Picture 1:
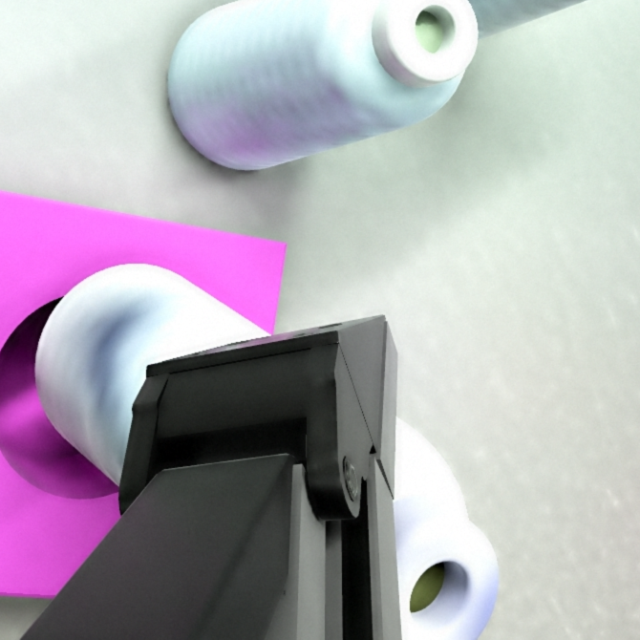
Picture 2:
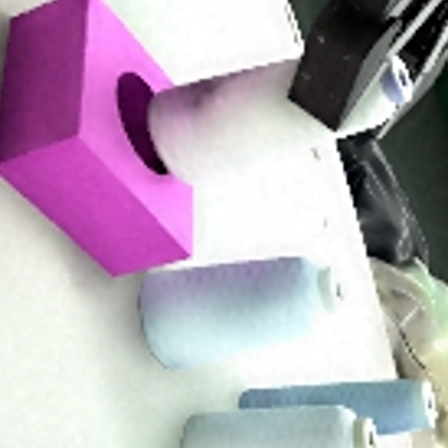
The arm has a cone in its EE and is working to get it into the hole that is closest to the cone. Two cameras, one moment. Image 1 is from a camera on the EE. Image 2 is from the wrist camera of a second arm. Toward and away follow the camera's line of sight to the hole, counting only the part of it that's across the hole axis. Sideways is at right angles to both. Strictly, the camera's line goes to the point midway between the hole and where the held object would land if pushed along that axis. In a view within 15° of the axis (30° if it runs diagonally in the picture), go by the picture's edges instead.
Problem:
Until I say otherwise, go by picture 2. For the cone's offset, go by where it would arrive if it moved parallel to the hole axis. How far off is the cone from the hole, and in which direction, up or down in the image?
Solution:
11.7 mm down

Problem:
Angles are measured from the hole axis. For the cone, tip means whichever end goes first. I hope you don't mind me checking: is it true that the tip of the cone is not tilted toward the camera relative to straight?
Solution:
Yes

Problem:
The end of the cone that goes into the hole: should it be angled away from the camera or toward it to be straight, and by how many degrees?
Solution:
Toward the camera, 7.7°

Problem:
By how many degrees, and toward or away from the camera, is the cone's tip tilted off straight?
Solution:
7.7 degrees, away from the camera.

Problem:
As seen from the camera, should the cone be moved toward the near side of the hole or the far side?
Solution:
near

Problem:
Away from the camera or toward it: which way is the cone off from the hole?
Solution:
away

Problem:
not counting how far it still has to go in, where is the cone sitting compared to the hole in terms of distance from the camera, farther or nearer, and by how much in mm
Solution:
farther, 4.9 mm
